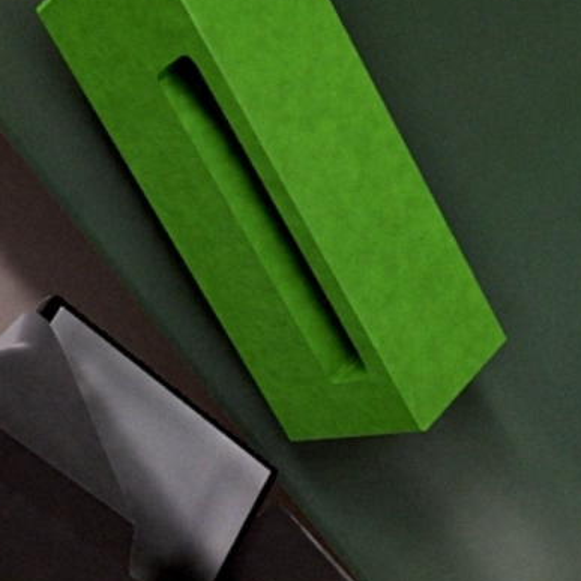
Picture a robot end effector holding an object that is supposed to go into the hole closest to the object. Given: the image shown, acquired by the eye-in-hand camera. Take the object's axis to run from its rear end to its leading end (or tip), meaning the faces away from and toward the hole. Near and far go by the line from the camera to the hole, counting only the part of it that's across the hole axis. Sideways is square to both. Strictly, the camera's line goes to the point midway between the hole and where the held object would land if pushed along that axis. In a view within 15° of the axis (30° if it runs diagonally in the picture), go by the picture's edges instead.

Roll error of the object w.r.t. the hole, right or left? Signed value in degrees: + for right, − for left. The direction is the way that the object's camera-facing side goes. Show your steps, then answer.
Across its leading end, its midline runs from (50, 293) to (273, 470)
Matched to the hole, that would run from (51, 292) to (271, 469)
So it's rolled about 1° left
Answer: -1
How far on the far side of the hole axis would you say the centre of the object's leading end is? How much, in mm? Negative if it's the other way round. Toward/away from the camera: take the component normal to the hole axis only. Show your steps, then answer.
Leading end at (168, 386), hole at (264, 228)
Gap along the axis ≈ 11.8 mm
Pushed straight in, it lands at (213, 349)
Its miss has a component of 114.9 px to the far side
Scale that way ≈ 3.79 px/mm
Offset = 114.9 / 3.79 = 30.3 mm
Answer: +30.3
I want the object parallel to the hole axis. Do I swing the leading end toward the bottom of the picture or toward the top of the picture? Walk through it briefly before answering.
Leading end at (168, 386)
10 mm back along its center line: (138, 436)
If it were straight, that would be at (127, 420)
The difference has a component of 19.7 px toward the bottom of the picture
At about 6.15 px/mm, that's 19.7 / 6.15 = 3.2 mm
Its rear end leans asin(3.2 / 10) = 19° that way, so its leading end points toward the top of the picture
Answer: down
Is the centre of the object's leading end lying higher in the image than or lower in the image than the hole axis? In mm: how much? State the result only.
lower, 9.8 mm
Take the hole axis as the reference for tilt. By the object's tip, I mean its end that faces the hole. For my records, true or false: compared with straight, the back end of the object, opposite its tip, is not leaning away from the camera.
False
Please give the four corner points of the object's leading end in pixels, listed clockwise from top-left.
(44, 295), (57, 290), (282, 470), (264, 469)
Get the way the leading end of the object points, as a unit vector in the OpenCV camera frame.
[0.49, -0.80, 0.36]
